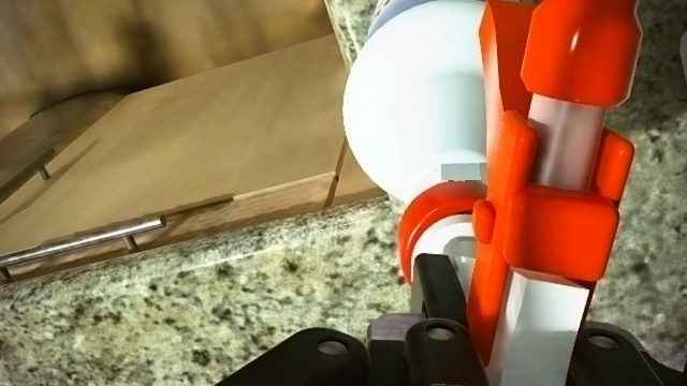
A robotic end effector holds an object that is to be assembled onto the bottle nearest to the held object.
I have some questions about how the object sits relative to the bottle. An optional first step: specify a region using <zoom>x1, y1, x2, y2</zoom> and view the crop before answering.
<zoom>380, 86, 680, 386</zoom>
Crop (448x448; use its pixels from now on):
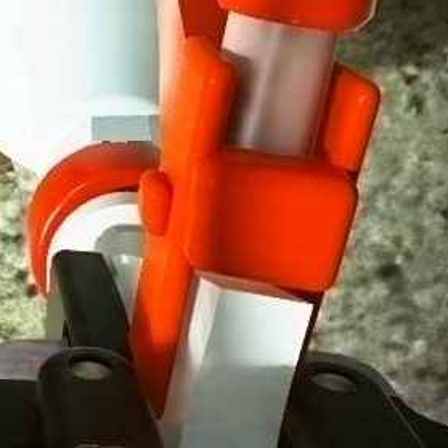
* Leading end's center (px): (115, 224)
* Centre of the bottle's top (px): (119, 202)
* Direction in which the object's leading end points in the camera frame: [0.02, -0.33, 0.94]
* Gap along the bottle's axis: 0.26 cm
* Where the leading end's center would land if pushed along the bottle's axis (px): (114, 217)
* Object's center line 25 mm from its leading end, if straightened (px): (119, 299)
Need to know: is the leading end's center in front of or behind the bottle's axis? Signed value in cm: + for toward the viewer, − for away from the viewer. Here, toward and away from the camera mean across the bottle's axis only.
-0.33
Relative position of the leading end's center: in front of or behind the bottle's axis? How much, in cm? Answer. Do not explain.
0.33 cm behind
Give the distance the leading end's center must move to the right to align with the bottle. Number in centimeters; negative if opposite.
0.11
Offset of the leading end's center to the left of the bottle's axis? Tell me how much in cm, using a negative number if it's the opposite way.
0.11
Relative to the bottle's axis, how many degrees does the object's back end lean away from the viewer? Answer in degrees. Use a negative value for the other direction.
-6
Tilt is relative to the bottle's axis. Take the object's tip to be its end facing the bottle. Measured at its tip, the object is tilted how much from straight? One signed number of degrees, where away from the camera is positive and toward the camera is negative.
+6°
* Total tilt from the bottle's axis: 9°
